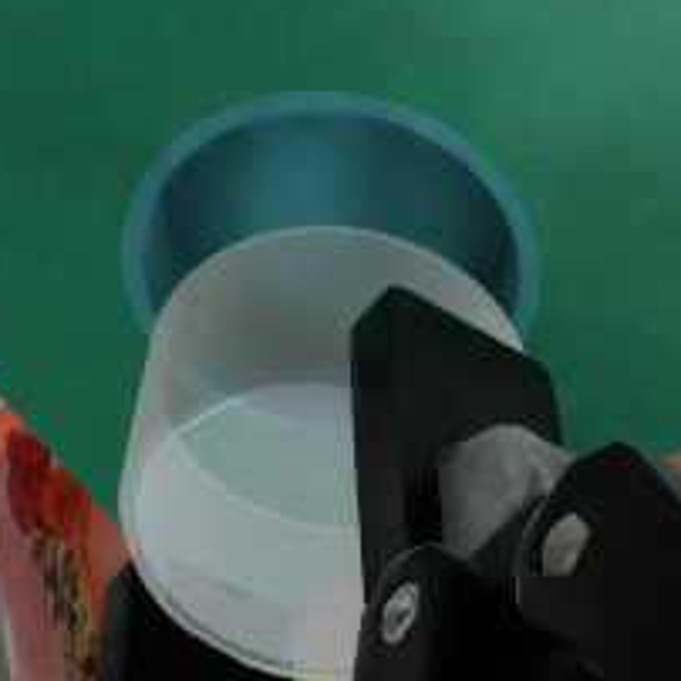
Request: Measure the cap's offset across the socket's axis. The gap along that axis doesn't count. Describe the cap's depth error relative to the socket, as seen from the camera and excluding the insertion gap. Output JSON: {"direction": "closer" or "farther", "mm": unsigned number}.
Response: {"direction": "farther", "mm": 4.6}

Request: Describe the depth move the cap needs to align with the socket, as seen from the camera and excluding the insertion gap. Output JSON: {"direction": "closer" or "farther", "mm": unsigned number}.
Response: {"direction": "closer", "mm": 4.6}

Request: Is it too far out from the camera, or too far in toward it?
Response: Too far out from the camera, 4.6 mm.

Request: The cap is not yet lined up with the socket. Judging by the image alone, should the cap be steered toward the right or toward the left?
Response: Toward the left
